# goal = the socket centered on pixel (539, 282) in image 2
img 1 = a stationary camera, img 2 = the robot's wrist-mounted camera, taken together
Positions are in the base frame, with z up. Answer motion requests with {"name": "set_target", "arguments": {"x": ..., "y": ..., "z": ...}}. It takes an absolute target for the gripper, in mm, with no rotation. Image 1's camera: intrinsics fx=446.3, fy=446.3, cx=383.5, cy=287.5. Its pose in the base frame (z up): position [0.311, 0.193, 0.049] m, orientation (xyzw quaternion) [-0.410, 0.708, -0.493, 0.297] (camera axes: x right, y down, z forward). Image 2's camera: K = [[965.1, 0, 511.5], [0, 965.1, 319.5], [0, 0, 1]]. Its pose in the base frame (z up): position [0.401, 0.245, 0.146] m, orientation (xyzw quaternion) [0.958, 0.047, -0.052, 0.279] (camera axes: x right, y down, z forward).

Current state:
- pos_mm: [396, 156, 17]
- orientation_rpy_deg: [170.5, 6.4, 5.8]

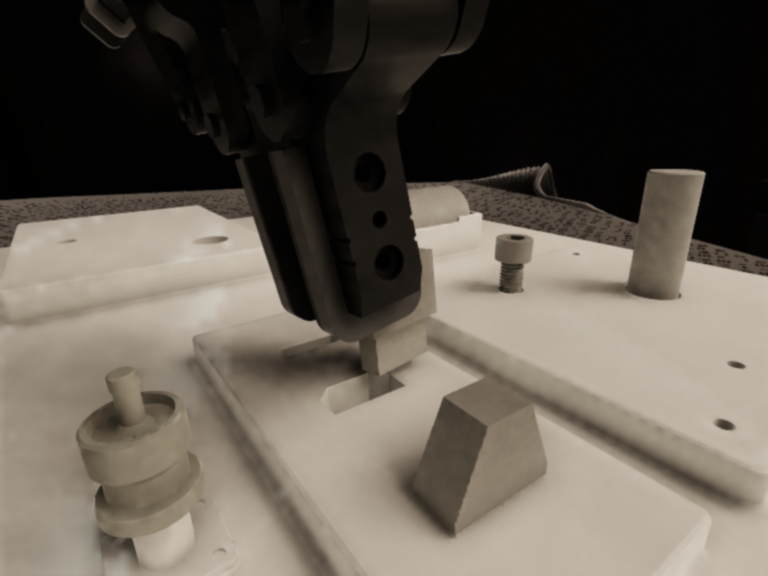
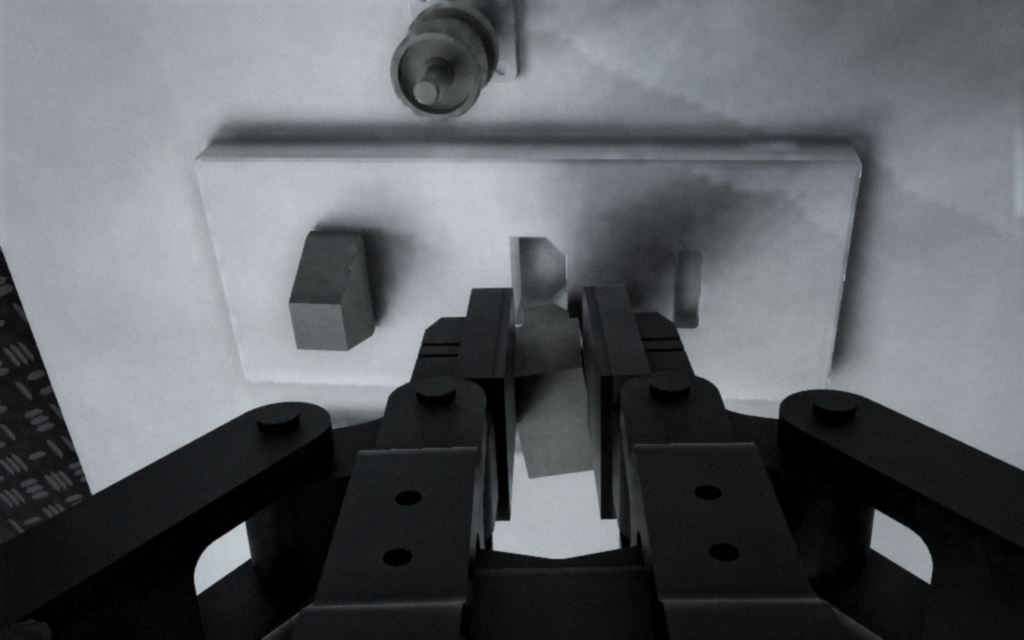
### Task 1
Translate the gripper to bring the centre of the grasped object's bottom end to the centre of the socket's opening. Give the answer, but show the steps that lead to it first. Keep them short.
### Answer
Now at [396, 156, 17]
Move by [-3, 11, -3]
x: 396 - 3 = 393
y: 156 + 11 = 167
z: 17 - 3 = 14
Answer: {"name": "set_target", "arguments": {"x": 393, "y": 167, "z": 14}}

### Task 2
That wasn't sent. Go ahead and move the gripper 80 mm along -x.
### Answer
{"name": "set_target", "arguments": {"x": 316, "y": 156, "z": 17}}
